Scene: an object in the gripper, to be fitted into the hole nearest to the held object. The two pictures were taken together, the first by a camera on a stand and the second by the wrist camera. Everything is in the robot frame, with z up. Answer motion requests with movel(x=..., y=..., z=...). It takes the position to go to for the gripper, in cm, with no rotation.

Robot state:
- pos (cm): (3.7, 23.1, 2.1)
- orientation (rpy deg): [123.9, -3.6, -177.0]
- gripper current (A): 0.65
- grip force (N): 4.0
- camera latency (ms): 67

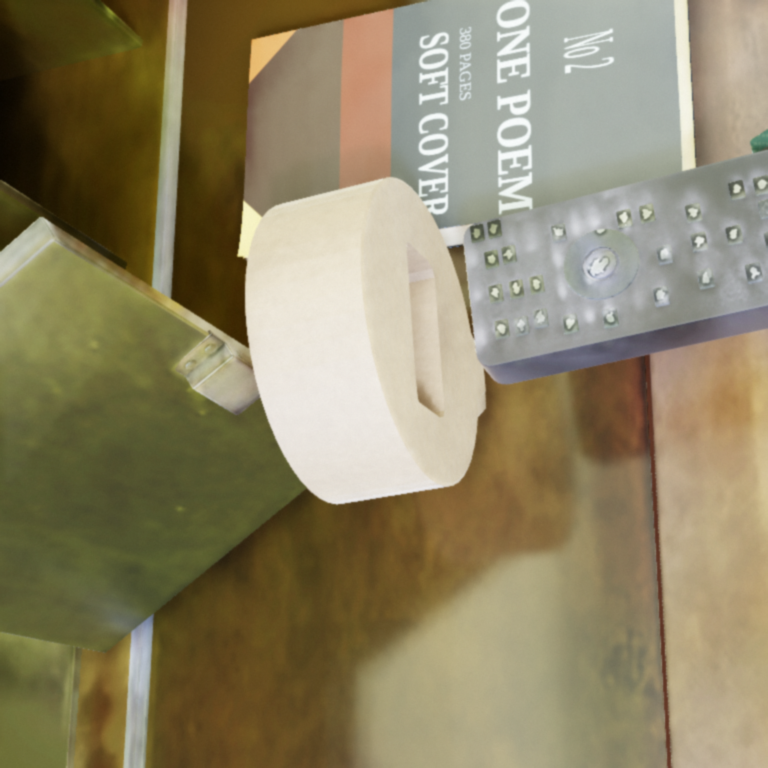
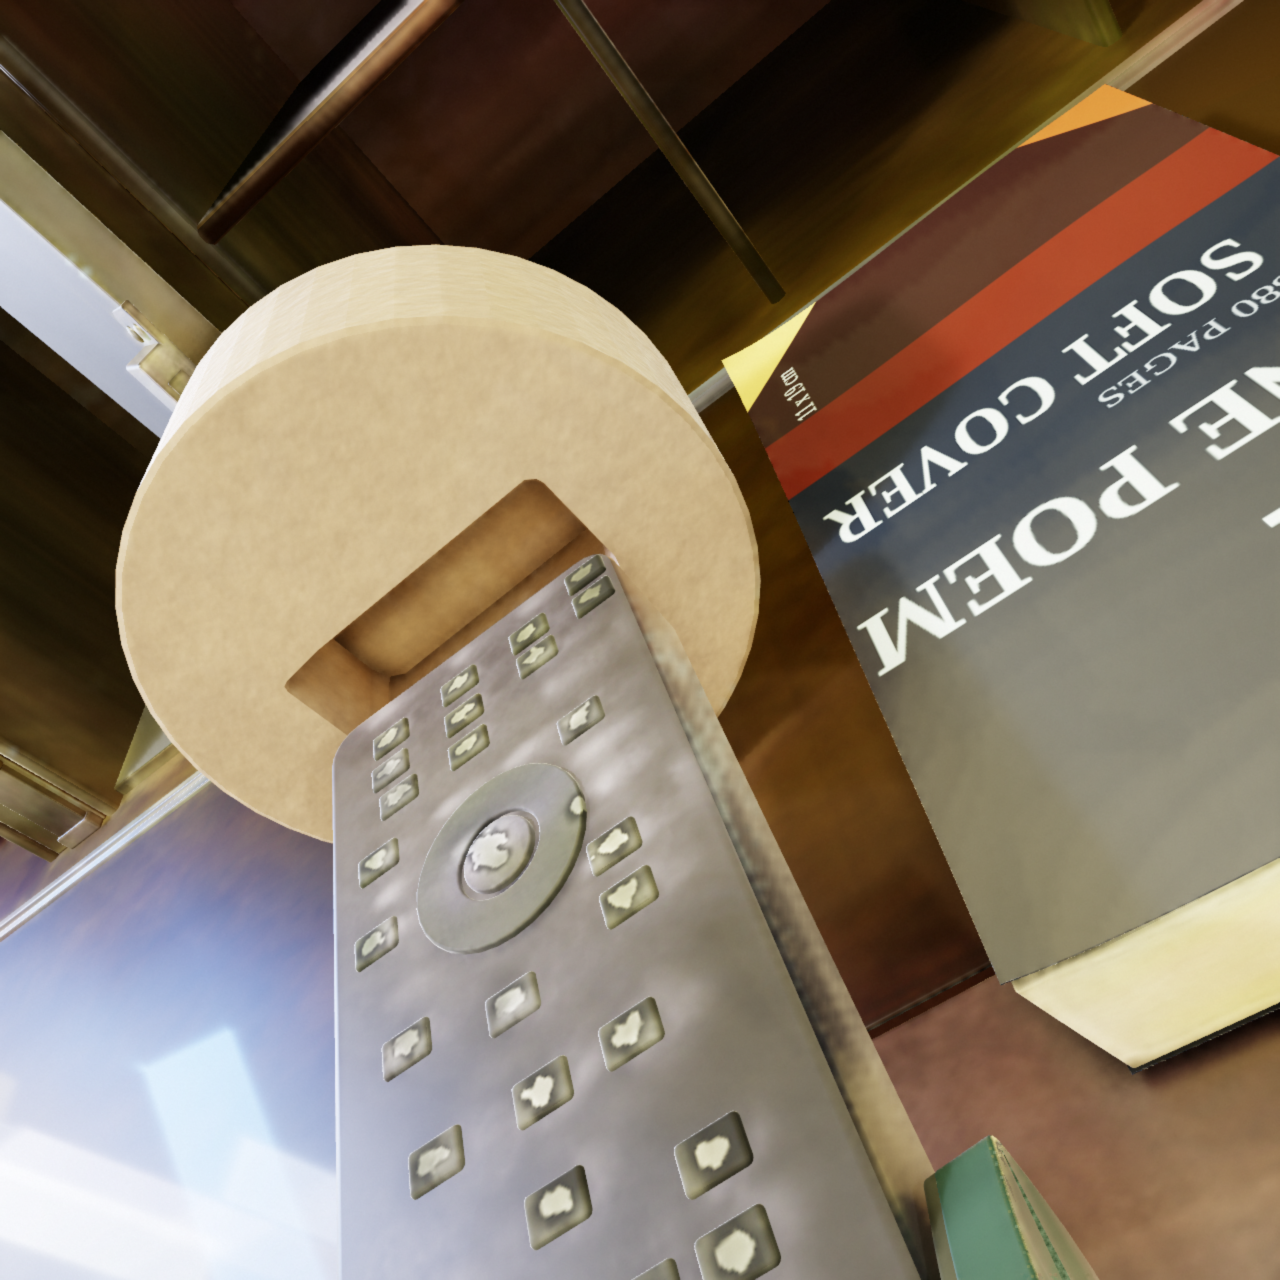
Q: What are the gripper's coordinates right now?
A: (3.7, 23.1, 2.1)
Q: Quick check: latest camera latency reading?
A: 67 ms
